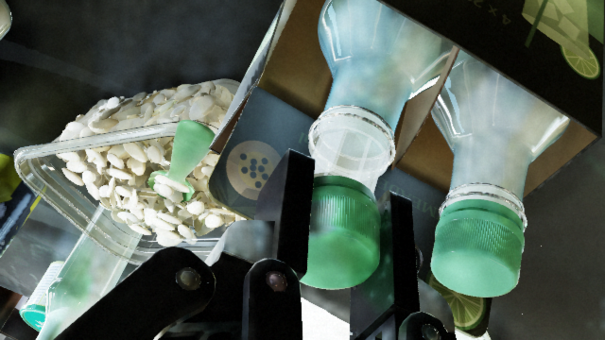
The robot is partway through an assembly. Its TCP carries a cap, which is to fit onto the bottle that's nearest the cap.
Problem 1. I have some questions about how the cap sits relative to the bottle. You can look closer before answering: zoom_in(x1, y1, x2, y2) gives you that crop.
zoom_in(250, 100, 430, 280)
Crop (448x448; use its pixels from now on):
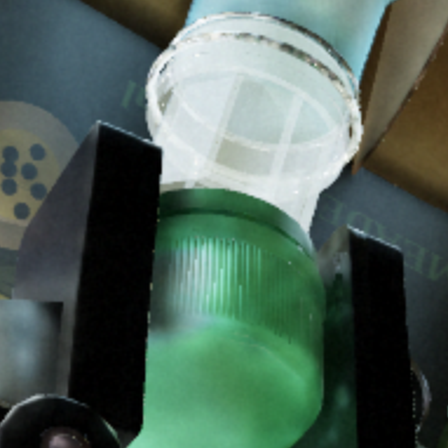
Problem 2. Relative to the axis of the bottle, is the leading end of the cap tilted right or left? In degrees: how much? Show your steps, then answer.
Leading end at (205, 266)
10 mm back along its center line: (202, 336)
If it were straight, that would be at (180, 341)
The difference has a component of 19.4 px right
At about 9.47 px/mm, that's 19.4 / 9.47 = 2.0 mm
Its tail end leans asin(2.0 / 10) = 12° that way, so its leading end points left
Answer: left, 12°
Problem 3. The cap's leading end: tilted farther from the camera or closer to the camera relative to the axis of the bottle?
farther
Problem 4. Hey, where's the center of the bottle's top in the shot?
(213, 229)
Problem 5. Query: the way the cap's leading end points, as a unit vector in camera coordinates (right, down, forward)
[0.06, -0.69, 0.72]
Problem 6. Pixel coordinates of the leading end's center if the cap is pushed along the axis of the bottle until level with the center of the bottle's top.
(218, 227)
